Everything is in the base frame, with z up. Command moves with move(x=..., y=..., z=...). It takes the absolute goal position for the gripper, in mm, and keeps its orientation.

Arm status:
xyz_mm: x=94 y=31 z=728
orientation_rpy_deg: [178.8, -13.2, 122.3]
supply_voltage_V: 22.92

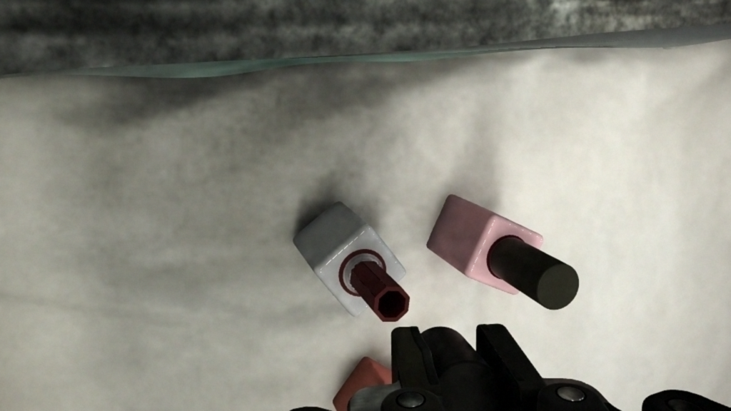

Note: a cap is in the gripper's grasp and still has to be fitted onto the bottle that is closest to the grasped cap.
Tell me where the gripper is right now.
x=94 y=31 z=728
